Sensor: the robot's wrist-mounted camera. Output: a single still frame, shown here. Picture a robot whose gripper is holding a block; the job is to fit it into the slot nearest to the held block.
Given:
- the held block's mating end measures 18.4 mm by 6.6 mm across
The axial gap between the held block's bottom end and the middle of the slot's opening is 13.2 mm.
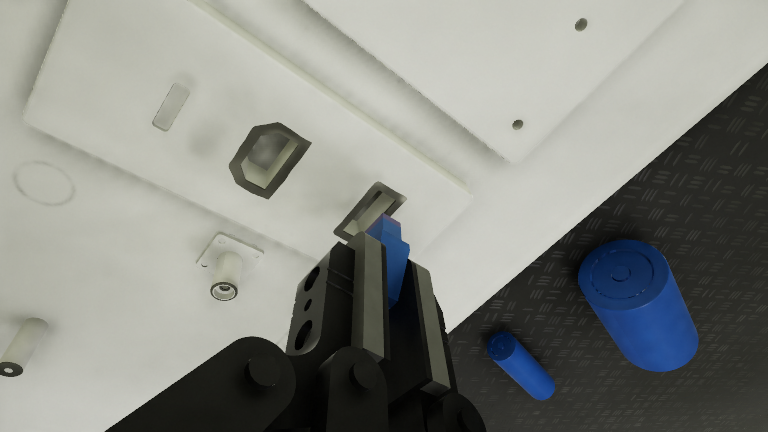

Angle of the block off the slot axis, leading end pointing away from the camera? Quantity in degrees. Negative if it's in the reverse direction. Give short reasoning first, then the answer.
Leading end at (372, 237)
10 mm back along its center line: (372, 260)
If it were straight, that would be at (377, 259)
The difference has a component of 0.4 px away from the camera
At about 2.65 px/mm, that's 0.4 / 2.65 = 0.2 mm
Its back end leans asin(0.2 / 10) = 1° that way, so its leading end points toward the camera
=> -1
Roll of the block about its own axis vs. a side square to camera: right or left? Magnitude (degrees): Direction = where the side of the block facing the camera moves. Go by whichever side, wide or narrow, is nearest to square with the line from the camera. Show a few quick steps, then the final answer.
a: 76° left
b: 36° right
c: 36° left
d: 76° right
Across its leading end, its midline runs from (364, 232) to (381, 242)
Square to the camera, that would run from (361, 236) to (384, 237)
So it's rolled about 36° right
=> b
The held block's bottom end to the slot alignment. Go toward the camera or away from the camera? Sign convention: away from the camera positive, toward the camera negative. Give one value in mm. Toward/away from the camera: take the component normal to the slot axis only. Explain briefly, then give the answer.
Leading end at (372, 237), slot at (368, 216)
Gap along the axis ≈ 13.2 mm
Pushed straight in, it lands at (367, 211)
Its miss has a component of 5.0 px toward the camera
Scale that way ≈ 2.49 px/mm
Offset = 5.0 / 2.49 = 2.0 mm
=> 2.0
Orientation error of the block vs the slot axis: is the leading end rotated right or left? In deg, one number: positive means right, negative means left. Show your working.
Leading end at (372, 237)
10 mm back along its center line: (372, 260)
If it were straight, that would be at (377, 259)
The difference has a component of 5.1 px left
At about 3.58 px/mm, that's 5.1 / 3.58 = 1.4 mm
Its back end leans asin(1.4 / 10) = 8° that way, so its leading end points right
=> 8
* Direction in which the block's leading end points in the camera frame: [-0.01, -0.62, 0.78]
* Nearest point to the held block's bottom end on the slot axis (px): (374, 242)
